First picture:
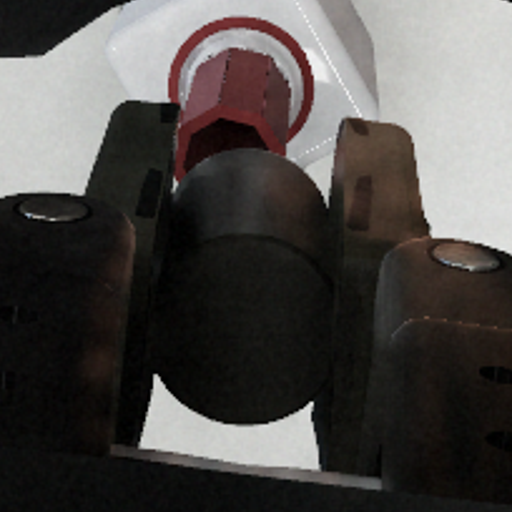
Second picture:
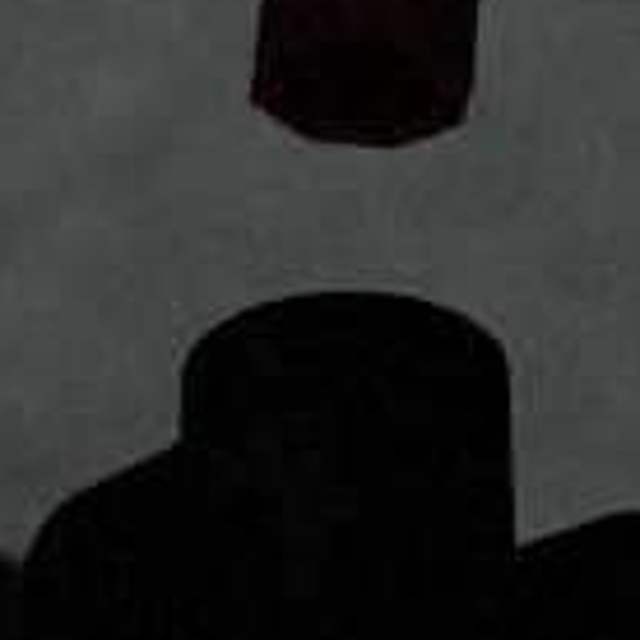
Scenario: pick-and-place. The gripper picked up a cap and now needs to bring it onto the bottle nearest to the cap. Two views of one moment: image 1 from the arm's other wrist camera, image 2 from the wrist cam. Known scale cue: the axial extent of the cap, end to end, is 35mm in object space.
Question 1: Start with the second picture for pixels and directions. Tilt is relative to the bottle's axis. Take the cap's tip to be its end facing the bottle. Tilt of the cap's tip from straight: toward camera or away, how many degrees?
Away, 2°
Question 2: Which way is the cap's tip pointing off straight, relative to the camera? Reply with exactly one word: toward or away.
away
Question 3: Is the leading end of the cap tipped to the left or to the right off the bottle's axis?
Left
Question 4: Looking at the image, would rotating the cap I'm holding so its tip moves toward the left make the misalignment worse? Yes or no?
Yes
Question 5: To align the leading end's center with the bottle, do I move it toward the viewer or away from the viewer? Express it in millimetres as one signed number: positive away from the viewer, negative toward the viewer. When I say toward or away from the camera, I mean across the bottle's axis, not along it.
-4.0
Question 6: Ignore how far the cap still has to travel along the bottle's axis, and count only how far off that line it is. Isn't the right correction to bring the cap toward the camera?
Yes
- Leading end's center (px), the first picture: (247, 229)
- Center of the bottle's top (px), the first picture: (228, 161)
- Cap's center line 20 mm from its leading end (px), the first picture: (246, 283)
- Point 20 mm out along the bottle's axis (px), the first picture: (217, 218)
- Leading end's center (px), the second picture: (346, 370)
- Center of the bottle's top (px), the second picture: (362, 90)
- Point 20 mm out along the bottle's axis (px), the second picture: (330, 449)
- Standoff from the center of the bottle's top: 14.1 mm
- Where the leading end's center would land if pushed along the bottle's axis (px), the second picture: (367, 128)
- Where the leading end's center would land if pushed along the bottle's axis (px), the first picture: (252, 188)
